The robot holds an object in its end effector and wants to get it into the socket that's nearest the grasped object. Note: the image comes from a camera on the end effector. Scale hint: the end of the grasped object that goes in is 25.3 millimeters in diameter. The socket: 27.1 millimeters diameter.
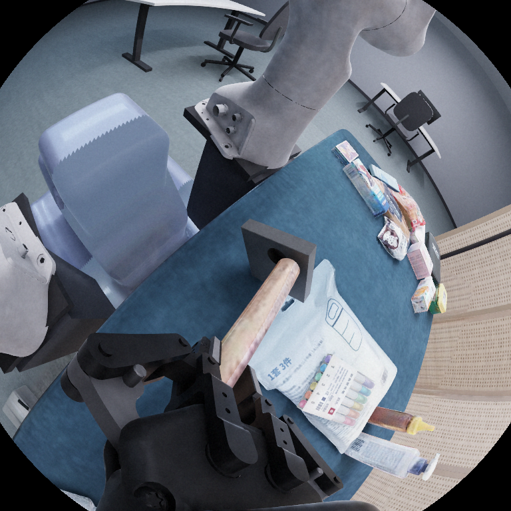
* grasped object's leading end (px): (289, 267)
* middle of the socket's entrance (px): (277, 257)
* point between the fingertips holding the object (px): (224, 365)
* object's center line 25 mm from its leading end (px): (280, 281)
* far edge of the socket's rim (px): (273, 262)
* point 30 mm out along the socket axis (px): (261, 276)
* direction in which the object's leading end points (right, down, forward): [0.46, -0.53, 0.71]
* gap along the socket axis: 6.4 mm
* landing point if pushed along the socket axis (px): (292, 263)
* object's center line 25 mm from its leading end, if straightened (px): (275, 283)
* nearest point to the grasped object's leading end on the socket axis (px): (274, 261)
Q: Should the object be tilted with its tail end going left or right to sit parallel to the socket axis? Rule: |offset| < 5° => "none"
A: none
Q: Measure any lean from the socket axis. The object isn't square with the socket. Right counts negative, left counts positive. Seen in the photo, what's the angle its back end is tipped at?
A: -4°
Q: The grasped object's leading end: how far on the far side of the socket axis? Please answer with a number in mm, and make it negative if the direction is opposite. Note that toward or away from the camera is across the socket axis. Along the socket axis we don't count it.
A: -10.2
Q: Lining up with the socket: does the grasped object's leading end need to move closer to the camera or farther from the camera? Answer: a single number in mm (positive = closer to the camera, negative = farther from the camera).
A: -10.2
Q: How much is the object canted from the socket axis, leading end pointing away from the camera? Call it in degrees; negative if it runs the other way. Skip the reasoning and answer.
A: +16
